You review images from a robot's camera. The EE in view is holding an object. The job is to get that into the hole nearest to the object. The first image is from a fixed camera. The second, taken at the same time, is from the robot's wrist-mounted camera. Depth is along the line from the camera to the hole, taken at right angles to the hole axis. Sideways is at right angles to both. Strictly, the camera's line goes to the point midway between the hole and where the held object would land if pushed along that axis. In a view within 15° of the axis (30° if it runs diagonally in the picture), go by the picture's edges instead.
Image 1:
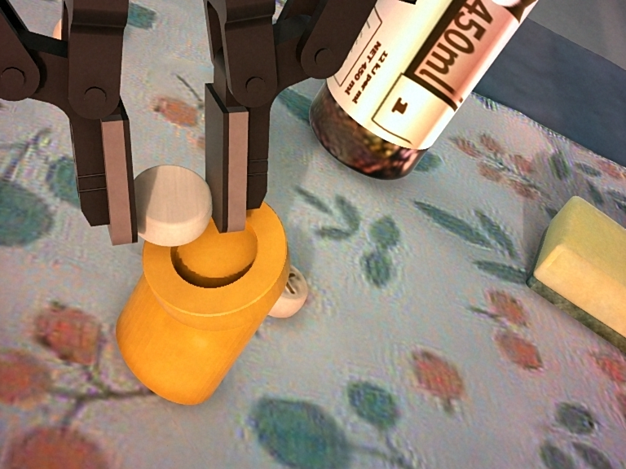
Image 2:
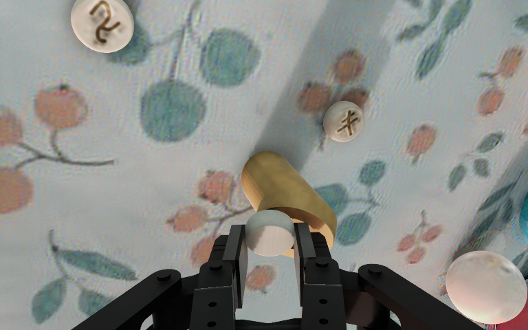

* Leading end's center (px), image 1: [168, 215]
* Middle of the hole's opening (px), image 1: [214, 248]
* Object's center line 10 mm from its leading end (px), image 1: [170, 193]
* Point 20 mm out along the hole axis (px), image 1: [201, 213]
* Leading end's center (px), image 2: [269, 225]
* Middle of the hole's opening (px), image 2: [292, 234]
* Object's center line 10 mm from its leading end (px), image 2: [270, 241]
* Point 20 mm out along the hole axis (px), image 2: [283, 267]
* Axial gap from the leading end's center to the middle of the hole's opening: 6 mm
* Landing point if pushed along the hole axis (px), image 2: [272, 216]
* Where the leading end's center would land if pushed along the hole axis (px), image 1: [172, 225]

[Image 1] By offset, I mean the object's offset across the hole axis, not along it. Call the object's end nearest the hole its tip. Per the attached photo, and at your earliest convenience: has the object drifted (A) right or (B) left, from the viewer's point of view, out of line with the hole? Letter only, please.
B

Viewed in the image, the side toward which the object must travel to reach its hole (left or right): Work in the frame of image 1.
Right

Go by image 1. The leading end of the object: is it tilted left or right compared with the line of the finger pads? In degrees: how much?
1° left

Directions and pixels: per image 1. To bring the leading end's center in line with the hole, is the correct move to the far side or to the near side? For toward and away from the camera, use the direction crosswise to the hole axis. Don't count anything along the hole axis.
Near side

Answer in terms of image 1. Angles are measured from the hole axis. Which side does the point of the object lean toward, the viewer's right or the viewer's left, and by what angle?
The viewer's left, 16°

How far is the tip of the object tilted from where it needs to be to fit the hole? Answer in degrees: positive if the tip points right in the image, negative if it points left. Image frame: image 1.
-16°
